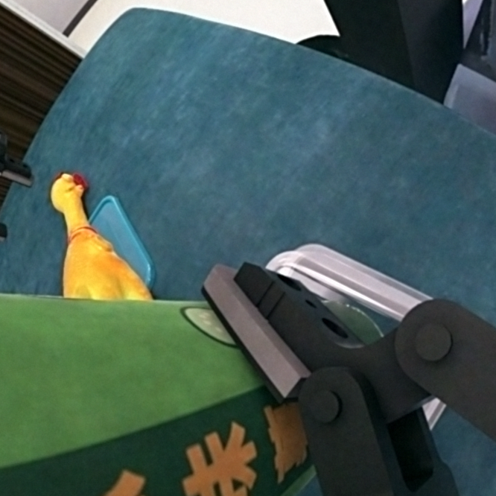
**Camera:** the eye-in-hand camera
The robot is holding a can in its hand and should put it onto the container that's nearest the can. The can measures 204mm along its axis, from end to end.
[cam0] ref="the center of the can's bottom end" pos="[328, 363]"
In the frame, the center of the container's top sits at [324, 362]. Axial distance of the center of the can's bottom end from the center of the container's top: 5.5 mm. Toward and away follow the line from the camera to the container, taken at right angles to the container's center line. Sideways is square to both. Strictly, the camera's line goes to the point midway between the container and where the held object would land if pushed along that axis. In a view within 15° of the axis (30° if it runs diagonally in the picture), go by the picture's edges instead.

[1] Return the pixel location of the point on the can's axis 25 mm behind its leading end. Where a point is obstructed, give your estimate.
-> [309, 373]

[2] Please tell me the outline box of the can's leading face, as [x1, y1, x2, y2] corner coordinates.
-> [272, 300, 391, 423]

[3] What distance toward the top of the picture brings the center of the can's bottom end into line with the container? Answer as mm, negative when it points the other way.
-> 1.3

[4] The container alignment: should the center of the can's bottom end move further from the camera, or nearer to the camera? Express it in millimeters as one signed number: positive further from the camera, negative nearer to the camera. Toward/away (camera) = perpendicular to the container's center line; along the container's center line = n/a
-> 3.6

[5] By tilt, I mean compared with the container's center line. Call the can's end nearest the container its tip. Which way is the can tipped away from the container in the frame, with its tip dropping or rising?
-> rising

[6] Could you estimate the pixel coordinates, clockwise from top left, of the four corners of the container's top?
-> [275, 249], [458, 341], [378, 477], [216, 372]

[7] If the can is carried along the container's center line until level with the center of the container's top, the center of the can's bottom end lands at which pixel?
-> [331, 362]

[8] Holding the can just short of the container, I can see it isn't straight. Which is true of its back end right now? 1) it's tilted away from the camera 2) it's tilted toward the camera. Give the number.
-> 1

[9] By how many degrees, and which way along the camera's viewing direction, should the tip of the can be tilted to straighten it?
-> 4° away from the camera
